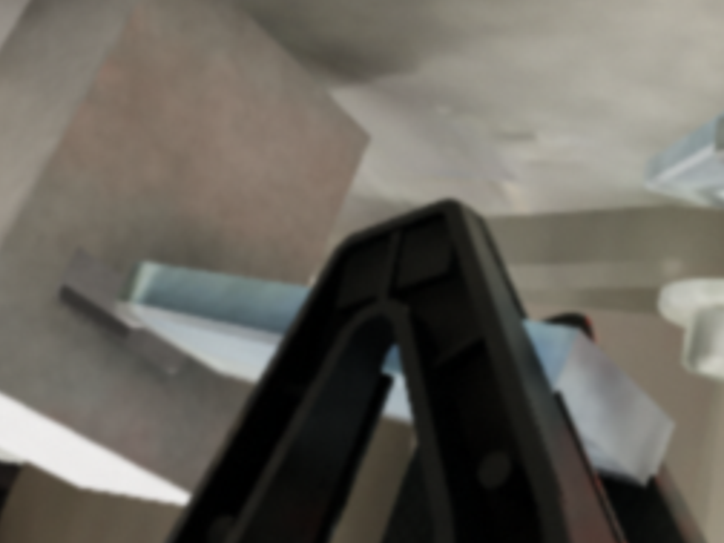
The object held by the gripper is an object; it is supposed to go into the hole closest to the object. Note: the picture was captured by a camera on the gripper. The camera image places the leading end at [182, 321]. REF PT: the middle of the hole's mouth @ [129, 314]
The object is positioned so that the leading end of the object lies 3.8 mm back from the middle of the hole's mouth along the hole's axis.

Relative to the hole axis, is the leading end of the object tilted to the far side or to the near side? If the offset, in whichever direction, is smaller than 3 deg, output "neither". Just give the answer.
neither

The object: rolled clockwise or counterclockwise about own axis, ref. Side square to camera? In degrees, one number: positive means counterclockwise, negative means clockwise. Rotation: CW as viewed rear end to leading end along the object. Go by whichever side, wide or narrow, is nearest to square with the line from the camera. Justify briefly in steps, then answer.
Across its leading end, its midline runs from [170, 343] to [193, 299]
Square to the camera, that would run from [176, 345] to [188, 296]
So it's rolled about 17° clockwise
Answer: -17

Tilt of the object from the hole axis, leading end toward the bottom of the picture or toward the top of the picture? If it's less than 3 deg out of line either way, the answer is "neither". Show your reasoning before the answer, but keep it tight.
Leading end at [182, 321]
50 mm back along its center line: [499, 391]
If it were straight, that would be at [515, 321]
The difference has a component of 69.2 px toward the bottom of the picture
At about 10.96 px/mm, that's 69.2 / 10.96 = 6.3 mm
Its rear end leans asin(6.3 / 50) = 7° that way, so its leading end points toward the top of the picture
Answer: up

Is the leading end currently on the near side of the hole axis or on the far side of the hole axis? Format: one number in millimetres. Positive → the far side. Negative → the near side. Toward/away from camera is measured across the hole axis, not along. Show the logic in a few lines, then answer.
Leading end at [182, 321], hole at [129, 314]
Gap along the axis ≈ 3.8 mm
Pushed straight in, it lands at [163, 321]
Its miss has a component of 33.6 px to the far side
Scale that way ≈ 7.1 px/mm
Offset = 33.6 / 7.1 = 4.7 mm
Answer: 4.7

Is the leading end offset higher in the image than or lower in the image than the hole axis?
lower

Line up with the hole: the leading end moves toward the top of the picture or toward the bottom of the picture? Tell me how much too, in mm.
up, 0.9 mm

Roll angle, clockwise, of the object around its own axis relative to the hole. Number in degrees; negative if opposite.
-2
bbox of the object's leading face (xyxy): [110, 260, 246, 376]
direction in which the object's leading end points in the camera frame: [-0.75, -0.12, 0.65]
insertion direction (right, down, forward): [-0.78, 0.01, 0.62]
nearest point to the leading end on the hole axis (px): [148, 313]
